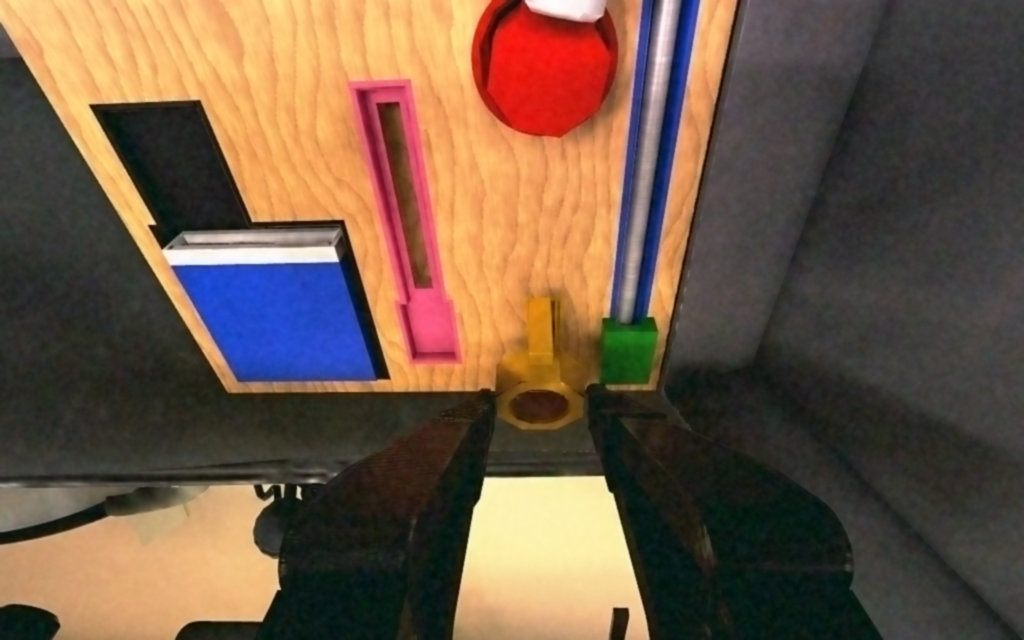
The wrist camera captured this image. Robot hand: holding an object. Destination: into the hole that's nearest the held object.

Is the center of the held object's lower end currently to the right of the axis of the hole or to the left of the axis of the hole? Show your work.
Leading end at [538, 335], hole at [545, 343]
Gap along the axis ≈ 11.1 mm
Pushed straight in, it lands at [537, 314]
Its miss has a component of 6.8 px to the left
Scale that way ≈ 2.79 px/mm
Offset = 6.8 / 2.79 = 2.4 mm
So: left
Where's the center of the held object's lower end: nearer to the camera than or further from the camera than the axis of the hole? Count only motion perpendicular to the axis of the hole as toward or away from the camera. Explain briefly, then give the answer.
Leading end at [538, 335], hole at [545, 343]
Gap along the axis ≈ 11.1 mm
Pushed straight in, it lands at [537, 314]
Its miss has a component of 29.6 px nearer to the camera
Scale that way ≈ 2.1 px/mm
Offset = 29.6 / 2.1 = 14.1 mm
So: nearer
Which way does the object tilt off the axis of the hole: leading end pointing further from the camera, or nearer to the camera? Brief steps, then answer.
If it were straight, the object would be seen about 42° from end-on
It's seen about 50° from end-on
Its tail end leans 50 - 42 = 8° further from the camera, so its leading end points nearer to the camera
So: nearer
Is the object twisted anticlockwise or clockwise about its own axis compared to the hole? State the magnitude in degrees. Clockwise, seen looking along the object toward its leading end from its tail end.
2 deg clockwise
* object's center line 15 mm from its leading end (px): [538, 371]
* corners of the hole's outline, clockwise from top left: [531, 302], [559, 301], [557, 379], [533, 379]
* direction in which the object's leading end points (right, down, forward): [0.02, -0.74, 0.67]
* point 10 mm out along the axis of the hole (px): [545, 362]
